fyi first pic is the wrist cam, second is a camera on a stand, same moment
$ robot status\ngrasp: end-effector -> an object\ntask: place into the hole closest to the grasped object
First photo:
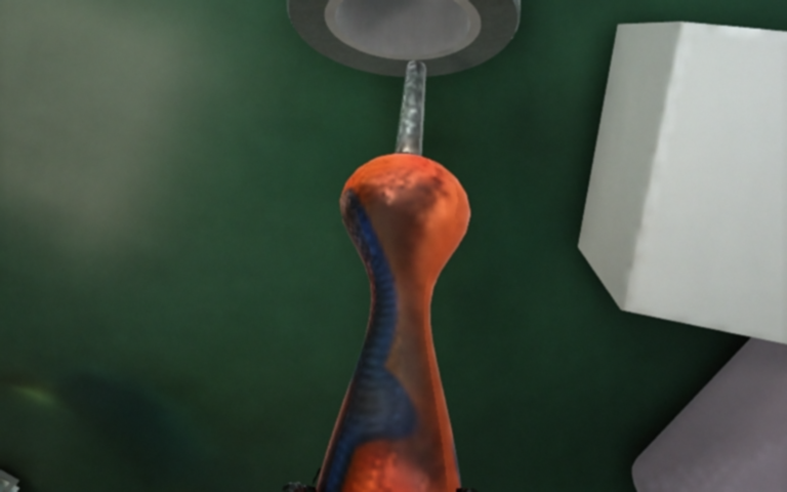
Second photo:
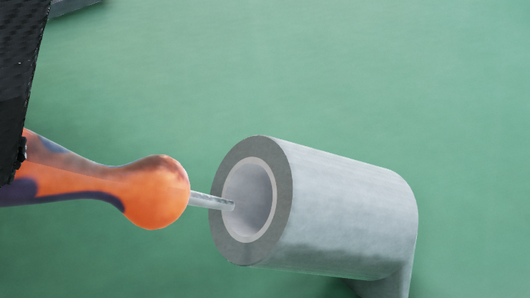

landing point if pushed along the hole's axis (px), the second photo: x=249, y=209
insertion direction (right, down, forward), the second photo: [0.75, 0.19, 0.64]
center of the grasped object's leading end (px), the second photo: x=232, y=206
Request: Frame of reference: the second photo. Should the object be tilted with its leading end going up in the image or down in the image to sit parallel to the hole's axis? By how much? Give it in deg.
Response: down, 1°
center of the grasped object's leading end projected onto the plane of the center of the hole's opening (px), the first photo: x=418, y=29
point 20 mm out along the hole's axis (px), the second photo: x=189, y=187
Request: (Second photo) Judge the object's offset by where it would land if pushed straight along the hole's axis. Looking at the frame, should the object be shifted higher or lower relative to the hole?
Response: Higher
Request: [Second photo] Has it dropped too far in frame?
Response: Yes
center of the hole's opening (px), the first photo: x=402, y=23
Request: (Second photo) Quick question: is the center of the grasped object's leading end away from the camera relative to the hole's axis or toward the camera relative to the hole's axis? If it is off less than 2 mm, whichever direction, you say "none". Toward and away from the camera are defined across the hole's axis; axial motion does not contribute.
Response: none
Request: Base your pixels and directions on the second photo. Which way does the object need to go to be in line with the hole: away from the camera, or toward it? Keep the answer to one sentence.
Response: It needs to go away from the camera.
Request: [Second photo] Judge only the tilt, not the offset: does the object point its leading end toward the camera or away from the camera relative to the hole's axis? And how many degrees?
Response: toward, 1°
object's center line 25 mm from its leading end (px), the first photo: x=406, y=212
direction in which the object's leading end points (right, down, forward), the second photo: [0.76, 0.19, 0.63]
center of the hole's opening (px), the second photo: x=247, y=199
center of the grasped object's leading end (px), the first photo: x=416, y=63
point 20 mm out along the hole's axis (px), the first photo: x=395, y=138
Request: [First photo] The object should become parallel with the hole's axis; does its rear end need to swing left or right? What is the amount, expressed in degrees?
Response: 0°
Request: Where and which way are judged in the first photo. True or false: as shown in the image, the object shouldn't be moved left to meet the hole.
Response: False
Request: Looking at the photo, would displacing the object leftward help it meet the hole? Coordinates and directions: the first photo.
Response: Yes
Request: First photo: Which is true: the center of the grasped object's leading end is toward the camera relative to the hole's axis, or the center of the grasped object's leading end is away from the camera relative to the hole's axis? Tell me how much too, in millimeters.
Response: away, 1.6 mm
